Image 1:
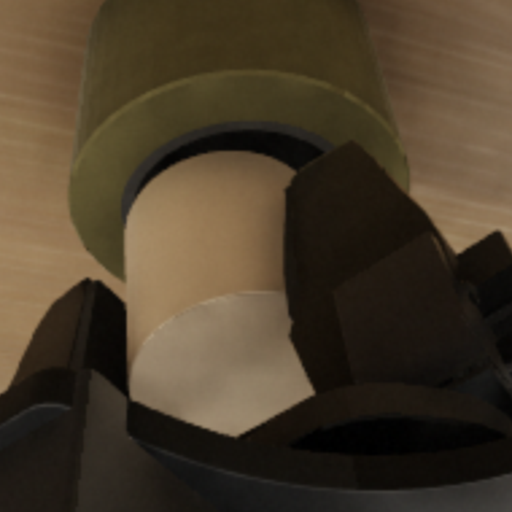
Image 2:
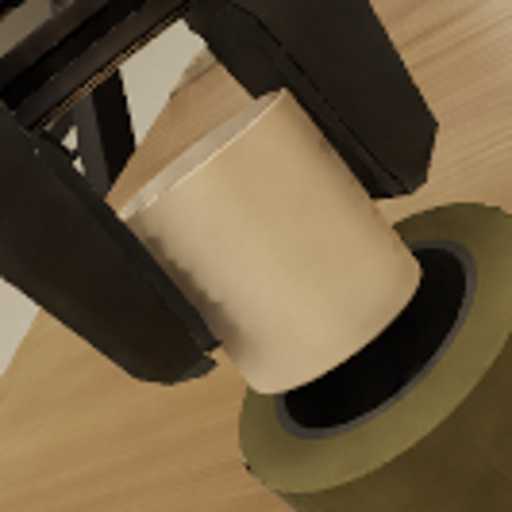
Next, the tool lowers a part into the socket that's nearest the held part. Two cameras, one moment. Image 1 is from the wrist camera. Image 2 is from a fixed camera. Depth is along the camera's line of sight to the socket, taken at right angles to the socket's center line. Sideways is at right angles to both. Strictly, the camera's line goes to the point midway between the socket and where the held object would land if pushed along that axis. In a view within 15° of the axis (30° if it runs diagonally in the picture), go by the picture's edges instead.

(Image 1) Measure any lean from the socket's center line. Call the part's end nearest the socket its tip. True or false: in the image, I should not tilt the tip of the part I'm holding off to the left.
True

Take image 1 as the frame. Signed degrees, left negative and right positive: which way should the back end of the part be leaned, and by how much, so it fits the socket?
-3°

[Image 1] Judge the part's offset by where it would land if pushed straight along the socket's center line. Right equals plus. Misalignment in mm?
-2.9 mm

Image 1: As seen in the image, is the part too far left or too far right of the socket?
Too far left

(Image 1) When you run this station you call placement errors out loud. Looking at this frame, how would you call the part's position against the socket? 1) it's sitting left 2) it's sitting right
1

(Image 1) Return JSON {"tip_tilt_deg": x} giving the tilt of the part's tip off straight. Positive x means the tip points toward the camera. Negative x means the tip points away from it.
{"tip_tilt_deg": -12}

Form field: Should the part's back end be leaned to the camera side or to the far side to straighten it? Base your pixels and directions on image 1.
The back end should be leaned 12° to the far side.
